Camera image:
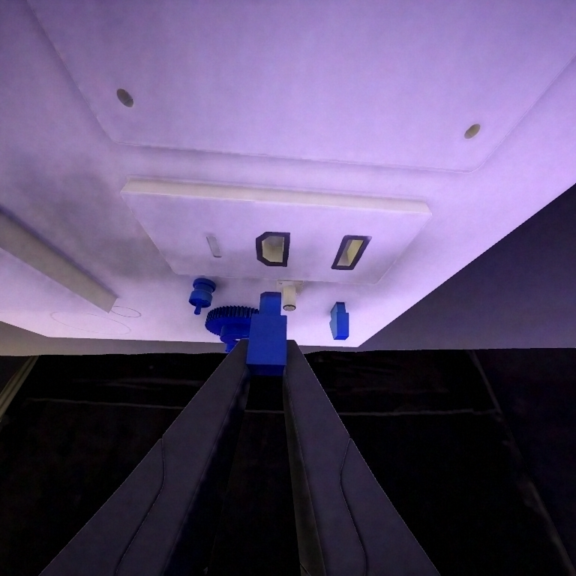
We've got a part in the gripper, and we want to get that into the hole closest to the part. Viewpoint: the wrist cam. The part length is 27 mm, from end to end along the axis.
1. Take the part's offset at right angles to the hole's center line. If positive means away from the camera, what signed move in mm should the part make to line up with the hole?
-2 mm
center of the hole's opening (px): [272, 250]
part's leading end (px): [270, 301]
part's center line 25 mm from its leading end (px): [266, 365]
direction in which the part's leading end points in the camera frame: [0.01, -0.85, 0.53]
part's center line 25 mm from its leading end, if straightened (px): [266, 365]
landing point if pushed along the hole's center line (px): [273, 253]
